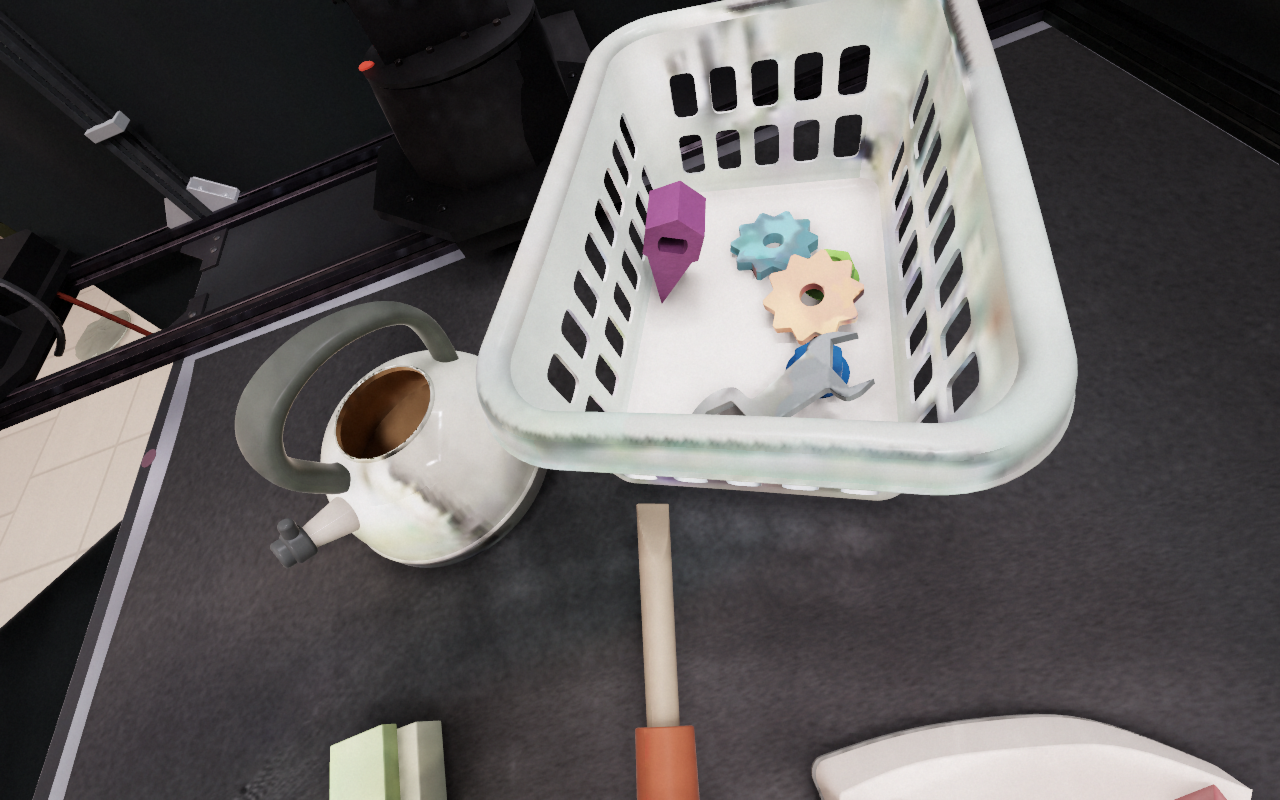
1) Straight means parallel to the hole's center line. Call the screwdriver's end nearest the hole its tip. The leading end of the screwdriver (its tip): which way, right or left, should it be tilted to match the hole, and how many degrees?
Right, 7°
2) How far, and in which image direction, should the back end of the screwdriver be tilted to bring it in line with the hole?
7° to the left
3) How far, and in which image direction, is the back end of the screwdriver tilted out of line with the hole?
7° to the right
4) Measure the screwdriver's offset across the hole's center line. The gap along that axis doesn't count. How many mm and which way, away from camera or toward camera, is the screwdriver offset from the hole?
2.0 mm toward the camera.
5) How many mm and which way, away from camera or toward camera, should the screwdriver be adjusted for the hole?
2.0 mm away from the camera.
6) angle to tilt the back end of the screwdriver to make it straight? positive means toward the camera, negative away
-3°
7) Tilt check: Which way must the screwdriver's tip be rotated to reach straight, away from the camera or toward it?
The tip must be rotated 3° toward the camera.
